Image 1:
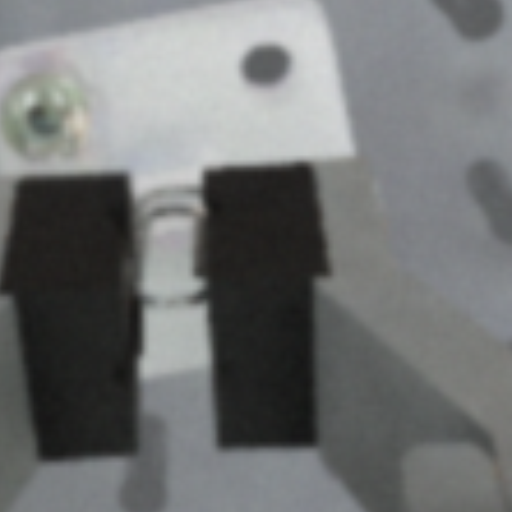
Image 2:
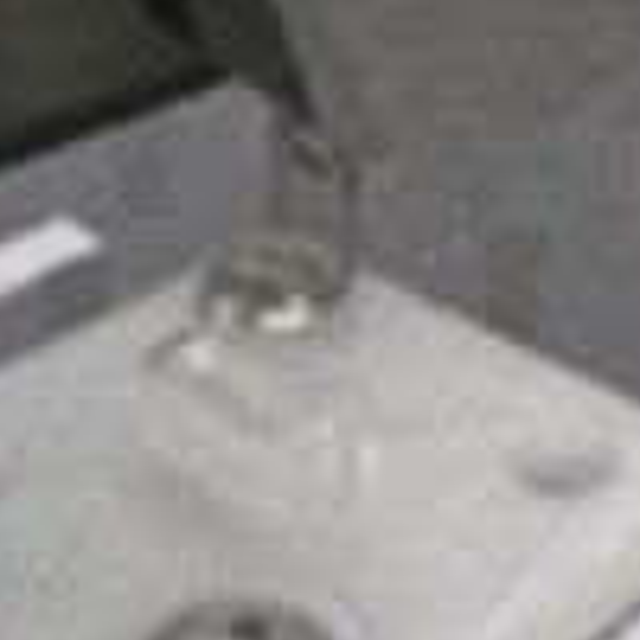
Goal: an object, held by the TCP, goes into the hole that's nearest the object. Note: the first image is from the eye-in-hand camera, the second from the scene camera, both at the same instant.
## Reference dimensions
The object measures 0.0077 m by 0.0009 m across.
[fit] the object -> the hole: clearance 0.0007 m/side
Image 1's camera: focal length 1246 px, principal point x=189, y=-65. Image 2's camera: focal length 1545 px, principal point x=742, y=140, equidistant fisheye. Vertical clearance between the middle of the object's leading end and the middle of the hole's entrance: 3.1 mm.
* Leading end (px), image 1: x=176, y=189
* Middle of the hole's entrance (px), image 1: x=178, y=219

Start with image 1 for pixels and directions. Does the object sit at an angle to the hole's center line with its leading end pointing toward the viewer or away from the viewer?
Away

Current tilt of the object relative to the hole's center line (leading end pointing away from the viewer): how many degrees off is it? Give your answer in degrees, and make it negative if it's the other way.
5

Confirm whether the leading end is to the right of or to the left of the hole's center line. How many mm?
0 mm

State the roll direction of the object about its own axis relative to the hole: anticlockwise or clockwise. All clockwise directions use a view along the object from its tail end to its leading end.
Clockwise

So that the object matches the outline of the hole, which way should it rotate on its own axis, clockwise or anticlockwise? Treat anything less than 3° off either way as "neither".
Anticlockwise
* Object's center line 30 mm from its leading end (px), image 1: x=166, y=285
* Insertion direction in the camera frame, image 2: [-0.09, 0.90, 0.42]
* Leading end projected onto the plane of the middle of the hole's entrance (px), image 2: x=313, y=350
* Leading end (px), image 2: x=310, y=304
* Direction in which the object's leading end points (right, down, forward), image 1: [0.02, -0.06, 1.00]
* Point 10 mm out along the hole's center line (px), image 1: x=177, y=255

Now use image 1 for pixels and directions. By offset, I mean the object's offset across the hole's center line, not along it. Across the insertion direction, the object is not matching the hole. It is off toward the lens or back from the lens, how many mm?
Toward the lens, 4 mm.

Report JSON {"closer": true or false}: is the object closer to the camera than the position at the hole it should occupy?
{"closer": true}
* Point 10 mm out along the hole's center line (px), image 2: x=233, y=216
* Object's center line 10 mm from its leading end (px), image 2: x=314, y=136
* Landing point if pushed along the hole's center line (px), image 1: x=176, y=179

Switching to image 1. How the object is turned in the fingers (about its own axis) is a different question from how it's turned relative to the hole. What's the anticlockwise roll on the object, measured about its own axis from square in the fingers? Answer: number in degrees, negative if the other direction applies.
-1
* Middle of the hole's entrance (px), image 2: x=246, y=377
